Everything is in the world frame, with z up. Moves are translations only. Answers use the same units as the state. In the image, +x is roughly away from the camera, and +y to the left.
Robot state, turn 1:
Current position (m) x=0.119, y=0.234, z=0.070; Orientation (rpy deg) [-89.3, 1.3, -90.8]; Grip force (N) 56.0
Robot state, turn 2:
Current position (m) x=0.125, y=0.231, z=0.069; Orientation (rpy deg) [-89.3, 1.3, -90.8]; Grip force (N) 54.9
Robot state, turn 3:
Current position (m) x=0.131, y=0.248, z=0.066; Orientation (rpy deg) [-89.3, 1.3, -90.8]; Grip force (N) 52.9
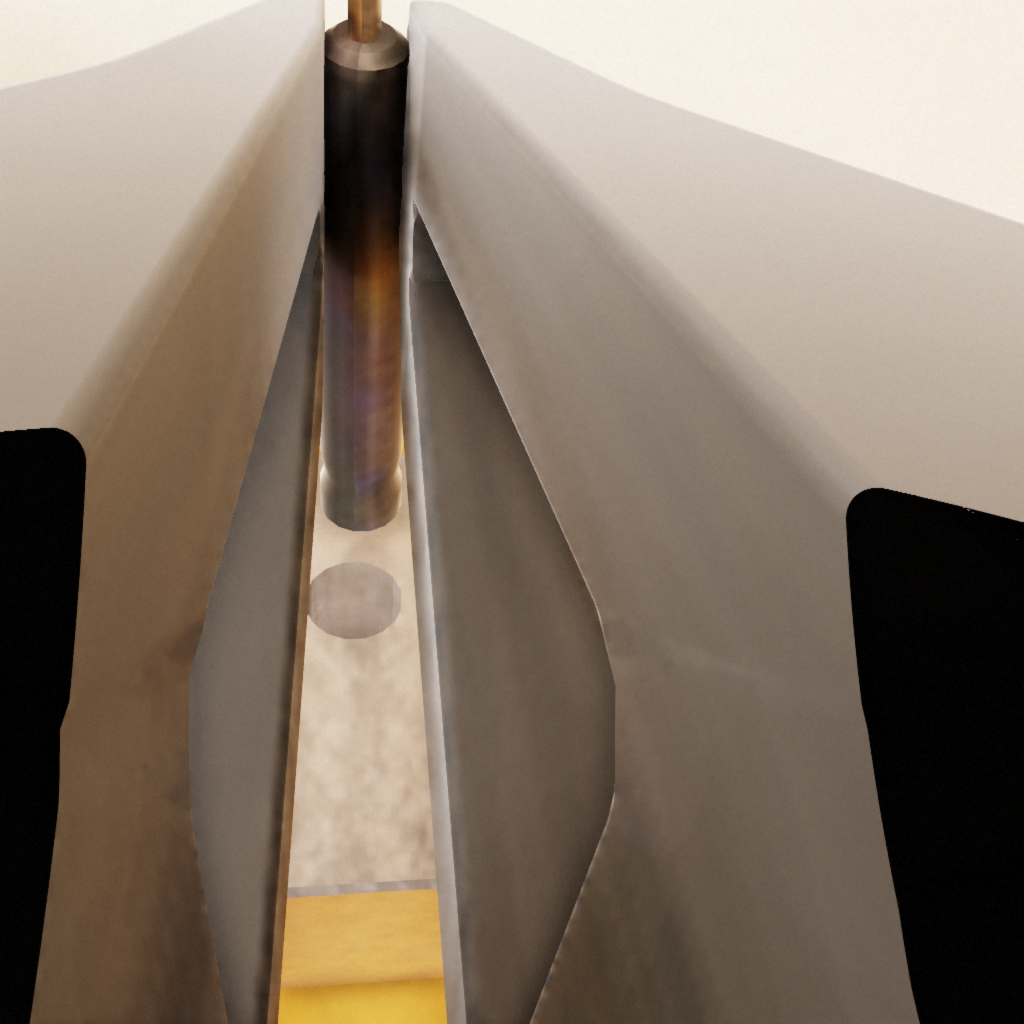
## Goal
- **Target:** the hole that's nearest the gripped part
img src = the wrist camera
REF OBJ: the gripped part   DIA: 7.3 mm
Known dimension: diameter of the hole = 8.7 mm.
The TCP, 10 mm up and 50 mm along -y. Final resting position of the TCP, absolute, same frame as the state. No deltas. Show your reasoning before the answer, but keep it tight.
Now at x=0.131, y=0.248, z=0.066
Move by x=0.000, y=-0.050, z=0.010
x: 0.131 + 0.000 = 0.131
y: 0.248 - 0.050 = 0.198
z: 0.066 + 0.010 = 0.076
So: x=0.131, y=0.198, z=0.076
